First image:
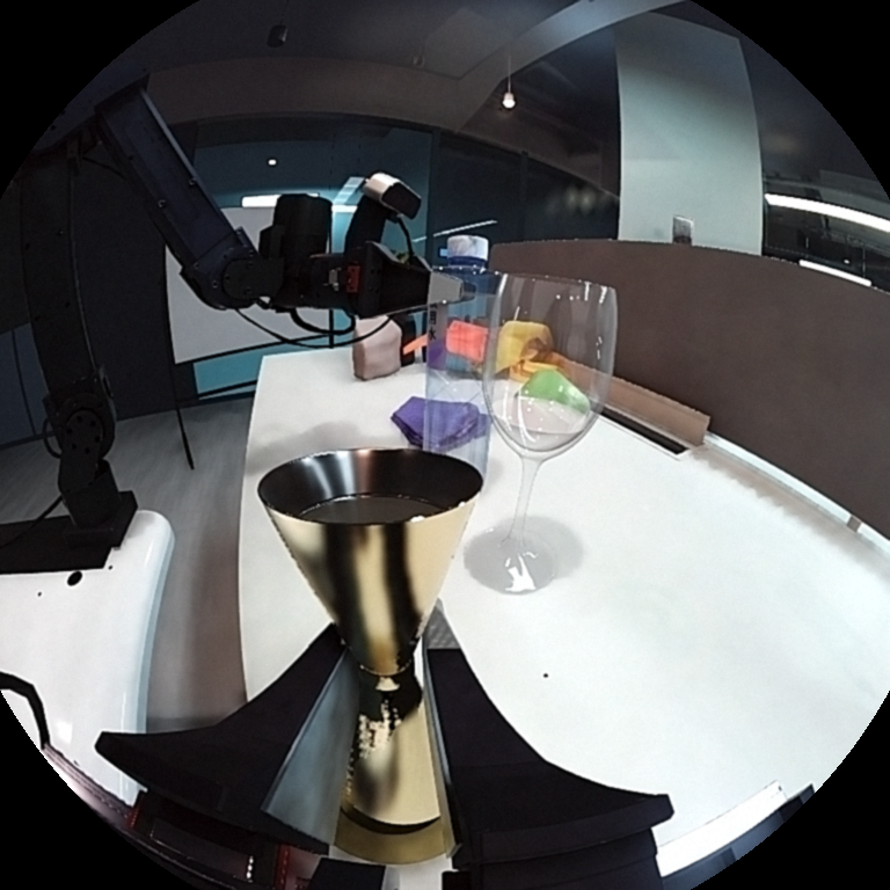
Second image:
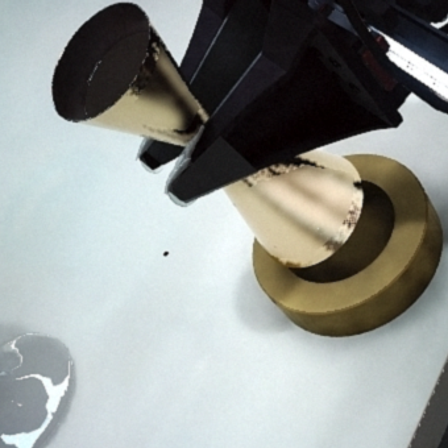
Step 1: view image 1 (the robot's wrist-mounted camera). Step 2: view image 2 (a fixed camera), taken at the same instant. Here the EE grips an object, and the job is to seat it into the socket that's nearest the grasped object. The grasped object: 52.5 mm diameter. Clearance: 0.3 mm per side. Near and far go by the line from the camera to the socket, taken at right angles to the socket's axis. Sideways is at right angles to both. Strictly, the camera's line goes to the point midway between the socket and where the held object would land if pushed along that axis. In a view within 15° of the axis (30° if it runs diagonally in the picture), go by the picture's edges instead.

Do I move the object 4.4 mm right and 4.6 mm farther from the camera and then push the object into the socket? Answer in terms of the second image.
No. That move goes the wrong way. Swing the object's top 12 degrees right and 4 degrees farther from the camera, pivoting on its leading end. Move the object 4.4 mm right and 4.6 mm closer to the camera. Then guide it straight in.
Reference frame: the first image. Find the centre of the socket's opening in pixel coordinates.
(391, 780)
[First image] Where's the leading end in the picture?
(402, 767)
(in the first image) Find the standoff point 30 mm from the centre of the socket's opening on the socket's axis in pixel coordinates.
(385, 768)
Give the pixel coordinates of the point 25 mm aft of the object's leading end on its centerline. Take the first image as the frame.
(397, 741)
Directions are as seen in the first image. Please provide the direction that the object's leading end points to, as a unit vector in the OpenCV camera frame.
[-0.02, 0.97, 0.23]
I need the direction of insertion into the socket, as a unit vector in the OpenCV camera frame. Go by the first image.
[-0.05, 0.90, 0.43]
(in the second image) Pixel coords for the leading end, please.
(309, 209)
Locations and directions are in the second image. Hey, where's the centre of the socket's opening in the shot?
(336, 229)
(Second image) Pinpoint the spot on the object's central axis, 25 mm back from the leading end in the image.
(275, 185)
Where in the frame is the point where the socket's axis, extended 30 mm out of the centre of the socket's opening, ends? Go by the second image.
(307, 189)
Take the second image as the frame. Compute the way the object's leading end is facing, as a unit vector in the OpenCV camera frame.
[0.54, 0.36, 0.76]
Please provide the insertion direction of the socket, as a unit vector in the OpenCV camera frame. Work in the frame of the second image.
[0.41, 0.53, 0.74]
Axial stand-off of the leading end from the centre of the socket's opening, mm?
15.4 mm
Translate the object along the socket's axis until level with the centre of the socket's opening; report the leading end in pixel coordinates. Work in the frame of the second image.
(323, 229)
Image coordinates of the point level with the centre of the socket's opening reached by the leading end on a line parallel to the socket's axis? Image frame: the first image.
(403, 773)
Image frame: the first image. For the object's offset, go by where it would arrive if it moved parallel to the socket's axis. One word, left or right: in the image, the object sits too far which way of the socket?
right
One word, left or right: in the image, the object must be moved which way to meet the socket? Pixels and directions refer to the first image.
left
